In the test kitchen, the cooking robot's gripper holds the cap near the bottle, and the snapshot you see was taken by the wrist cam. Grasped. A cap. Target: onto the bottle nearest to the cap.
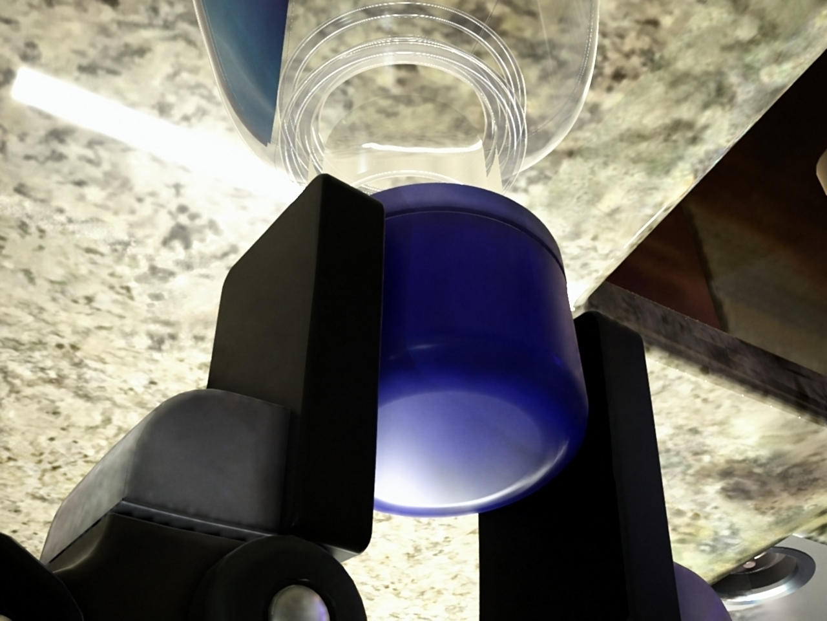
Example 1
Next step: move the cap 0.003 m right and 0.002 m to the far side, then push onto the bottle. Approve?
No. That move goes the wrong way. Move the cap 0.003 m left and 0.002 m to the far side. Then guide it straight on.
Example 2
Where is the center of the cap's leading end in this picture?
[429, 283]
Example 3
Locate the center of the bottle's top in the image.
[406, 244]
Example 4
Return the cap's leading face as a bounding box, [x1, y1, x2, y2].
[296, 180, 562, 368]
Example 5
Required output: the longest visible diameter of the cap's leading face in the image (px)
267
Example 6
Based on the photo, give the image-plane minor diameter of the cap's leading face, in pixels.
186
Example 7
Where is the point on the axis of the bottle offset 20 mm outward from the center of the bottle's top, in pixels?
[410, 370]
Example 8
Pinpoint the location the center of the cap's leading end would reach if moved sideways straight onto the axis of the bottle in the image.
[407, 296]
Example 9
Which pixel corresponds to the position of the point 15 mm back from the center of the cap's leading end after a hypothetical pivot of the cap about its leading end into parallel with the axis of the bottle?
[435, 386]
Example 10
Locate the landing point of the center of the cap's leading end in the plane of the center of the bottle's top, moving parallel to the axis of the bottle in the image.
[427, 231]
